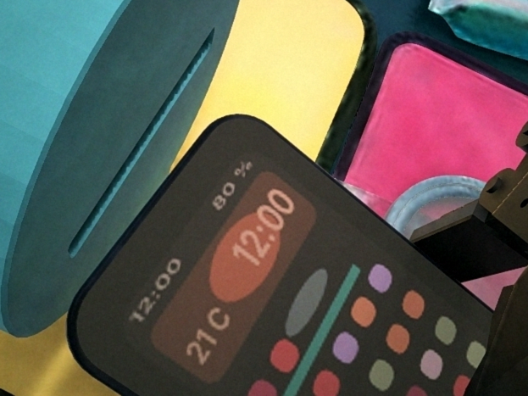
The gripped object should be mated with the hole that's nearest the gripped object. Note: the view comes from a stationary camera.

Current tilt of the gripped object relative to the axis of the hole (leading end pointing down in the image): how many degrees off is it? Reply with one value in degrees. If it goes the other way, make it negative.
-10.4
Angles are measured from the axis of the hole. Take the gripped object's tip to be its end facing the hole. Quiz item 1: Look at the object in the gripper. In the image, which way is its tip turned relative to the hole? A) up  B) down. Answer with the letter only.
A
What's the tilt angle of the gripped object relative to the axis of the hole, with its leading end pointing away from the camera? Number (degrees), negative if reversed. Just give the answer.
-9.5
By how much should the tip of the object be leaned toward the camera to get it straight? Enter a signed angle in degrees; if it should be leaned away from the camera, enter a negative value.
-9.5°
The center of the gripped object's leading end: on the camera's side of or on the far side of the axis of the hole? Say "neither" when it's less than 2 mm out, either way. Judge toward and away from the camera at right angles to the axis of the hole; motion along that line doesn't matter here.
Camera's side
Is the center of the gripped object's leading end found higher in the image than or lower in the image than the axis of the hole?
Lower
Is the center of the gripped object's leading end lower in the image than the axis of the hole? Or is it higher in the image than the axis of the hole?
Lower
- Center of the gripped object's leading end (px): [145, 204]
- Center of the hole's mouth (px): [149, 132]
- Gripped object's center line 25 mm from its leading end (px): [219, 258]
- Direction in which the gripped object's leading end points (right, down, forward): [-0.77, -0.61, -0.18]
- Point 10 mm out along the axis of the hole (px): [179, 147]
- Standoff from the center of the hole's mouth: 12 mm
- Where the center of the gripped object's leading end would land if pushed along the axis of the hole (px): [105, 183]
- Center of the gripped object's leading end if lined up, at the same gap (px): [185, 150]
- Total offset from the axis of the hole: 26 mm
